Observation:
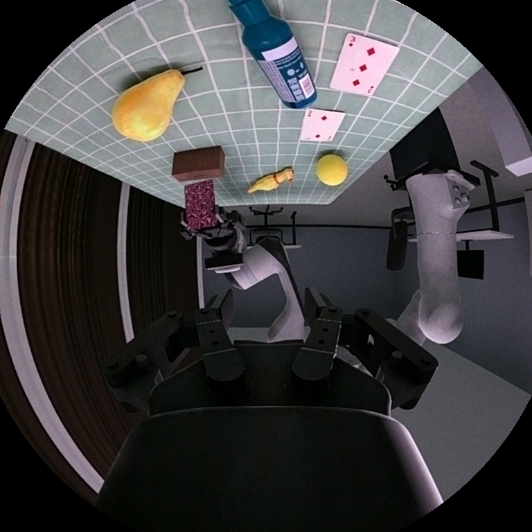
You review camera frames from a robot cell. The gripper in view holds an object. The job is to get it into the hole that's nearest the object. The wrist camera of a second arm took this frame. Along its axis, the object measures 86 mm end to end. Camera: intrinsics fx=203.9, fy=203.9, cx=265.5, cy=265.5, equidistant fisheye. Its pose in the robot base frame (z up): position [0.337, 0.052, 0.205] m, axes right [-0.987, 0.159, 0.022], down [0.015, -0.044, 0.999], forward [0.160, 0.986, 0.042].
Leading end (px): (198, 182)
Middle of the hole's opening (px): (199, 175)
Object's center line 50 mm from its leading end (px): (200, 207)
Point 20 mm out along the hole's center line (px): (199, 185)
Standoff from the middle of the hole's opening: 16 mm
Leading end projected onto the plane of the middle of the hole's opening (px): (198, 174)
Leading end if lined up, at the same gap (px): (199, 183)
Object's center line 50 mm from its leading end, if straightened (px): (197, 208)

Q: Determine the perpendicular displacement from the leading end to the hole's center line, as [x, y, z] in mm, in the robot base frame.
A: [1.3, 7.2, 0.0]

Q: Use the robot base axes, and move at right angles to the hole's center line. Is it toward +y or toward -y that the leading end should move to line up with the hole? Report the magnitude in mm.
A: Can't tell exactly from this view: probably between 1 mm -y and 13 mm +y. A closer look or another angle would help.

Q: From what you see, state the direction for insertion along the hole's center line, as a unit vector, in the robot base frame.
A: [0.00, 0.00, -1.00]

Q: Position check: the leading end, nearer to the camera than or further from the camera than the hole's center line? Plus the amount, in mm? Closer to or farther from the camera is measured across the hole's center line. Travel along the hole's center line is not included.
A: Unclear from this view: somewhere between 14 mm nearer and 6 mm further. I'd look again from closer, or from another side.

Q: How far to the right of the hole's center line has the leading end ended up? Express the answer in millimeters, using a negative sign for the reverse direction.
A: -2

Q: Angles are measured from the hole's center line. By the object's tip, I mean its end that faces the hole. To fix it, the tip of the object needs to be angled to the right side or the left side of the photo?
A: It needs to be angled to the right side.
